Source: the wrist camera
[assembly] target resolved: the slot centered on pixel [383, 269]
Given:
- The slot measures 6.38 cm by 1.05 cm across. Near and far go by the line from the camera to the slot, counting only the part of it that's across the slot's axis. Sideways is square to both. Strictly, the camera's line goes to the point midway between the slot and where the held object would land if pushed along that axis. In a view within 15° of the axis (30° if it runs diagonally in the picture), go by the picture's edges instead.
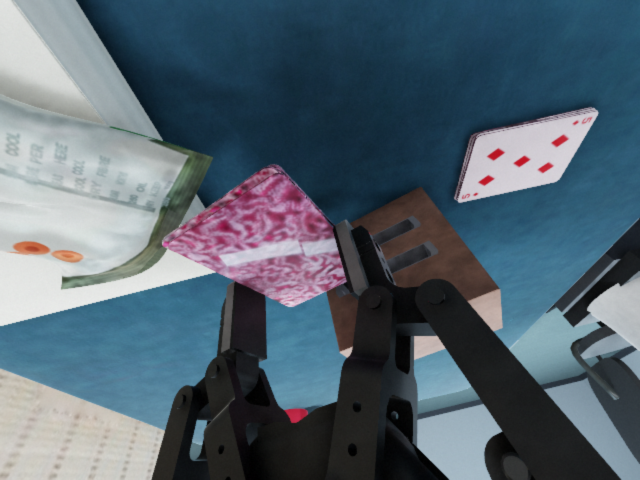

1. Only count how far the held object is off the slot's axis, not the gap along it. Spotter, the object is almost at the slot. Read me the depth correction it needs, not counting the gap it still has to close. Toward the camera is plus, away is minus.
-1 mm

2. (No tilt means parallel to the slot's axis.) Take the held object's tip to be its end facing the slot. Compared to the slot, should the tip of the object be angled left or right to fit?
Left.

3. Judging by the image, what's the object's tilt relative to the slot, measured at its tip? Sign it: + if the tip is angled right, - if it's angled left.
5°

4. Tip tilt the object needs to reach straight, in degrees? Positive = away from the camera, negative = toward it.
-5°

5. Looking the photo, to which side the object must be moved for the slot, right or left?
Right

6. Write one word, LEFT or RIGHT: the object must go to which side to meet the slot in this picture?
RIGHT

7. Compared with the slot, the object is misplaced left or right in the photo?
Left
